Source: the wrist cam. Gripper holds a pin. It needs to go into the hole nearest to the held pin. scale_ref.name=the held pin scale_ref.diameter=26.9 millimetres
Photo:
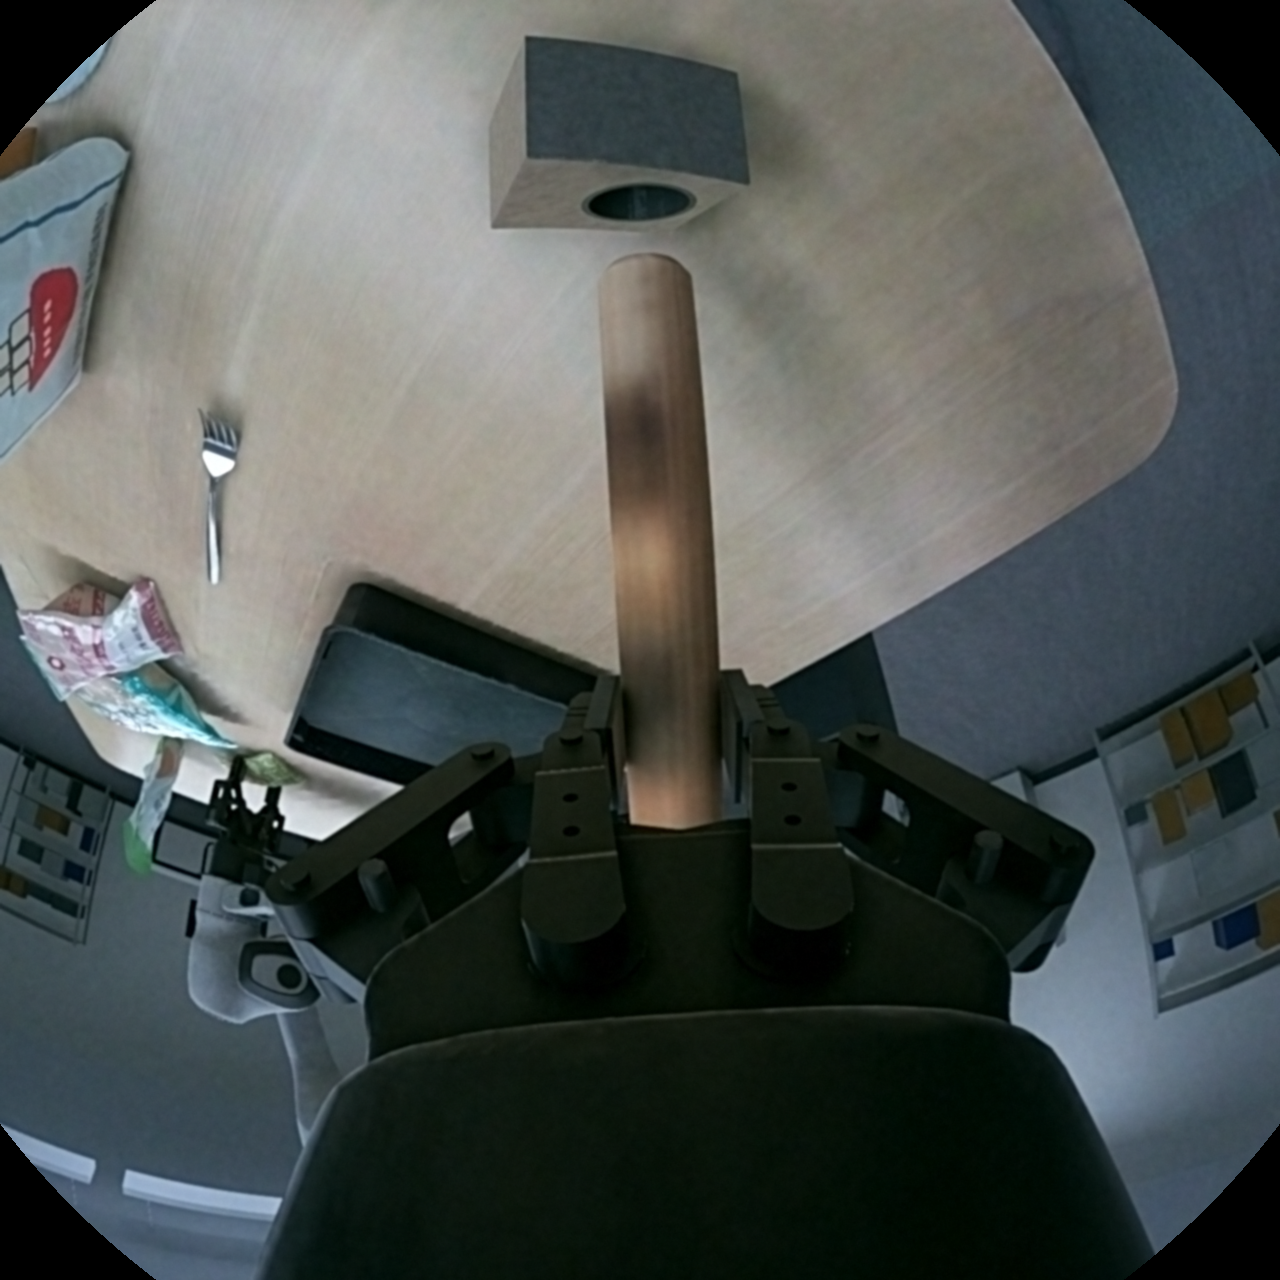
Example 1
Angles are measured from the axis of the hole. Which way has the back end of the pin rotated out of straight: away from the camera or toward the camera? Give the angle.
Toward the camera, 16°

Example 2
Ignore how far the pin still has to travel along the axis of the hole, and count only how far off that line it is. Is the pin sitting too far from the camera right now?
Yes

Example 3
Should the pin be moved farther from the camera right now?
No
